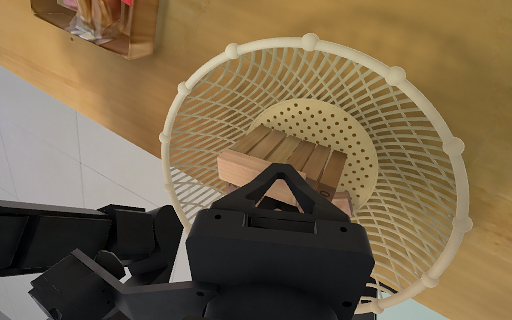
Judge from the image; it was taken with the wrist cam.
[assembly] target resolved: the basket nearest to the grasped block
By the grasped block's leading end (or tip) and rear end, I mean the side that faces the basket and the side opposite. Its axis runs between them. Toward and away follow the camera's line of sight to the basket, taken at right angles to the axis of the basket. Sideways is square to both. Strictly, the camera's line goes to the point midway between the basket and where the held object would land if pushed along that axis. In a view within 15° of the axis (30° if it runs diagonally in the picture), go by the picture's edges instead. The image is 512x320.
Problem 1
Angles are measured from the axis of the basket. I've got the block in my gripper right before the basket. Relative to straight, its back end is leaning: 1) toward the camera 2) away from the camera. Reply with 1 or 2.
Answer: 2
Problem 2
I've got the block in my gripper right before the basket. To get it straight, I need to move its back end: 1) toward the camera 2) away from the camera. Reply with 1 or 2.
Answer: 1
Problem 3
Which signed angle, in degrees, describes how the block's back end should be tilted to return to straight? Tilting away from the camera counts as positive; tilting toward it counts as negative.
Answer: -10°
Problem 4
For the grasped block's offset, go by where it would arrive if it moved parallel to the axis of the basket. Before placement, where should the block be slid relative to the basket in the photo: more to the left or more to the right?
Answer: It should be slid more to the right.
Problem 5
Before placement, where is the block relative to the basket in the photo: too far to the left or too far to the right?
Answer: It's too far to the left.
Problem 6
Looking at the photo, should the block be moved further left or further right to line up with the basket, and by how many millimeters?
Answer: Further right, 26 mm
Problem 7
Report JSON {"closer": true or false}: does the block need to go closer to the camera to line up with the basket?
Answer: {"closer": false}
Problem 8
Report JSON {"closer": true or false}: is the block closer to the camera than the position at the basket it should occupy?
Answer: {"closer": true}
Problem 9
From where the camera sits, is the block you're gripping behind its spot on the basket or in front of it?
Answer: In front
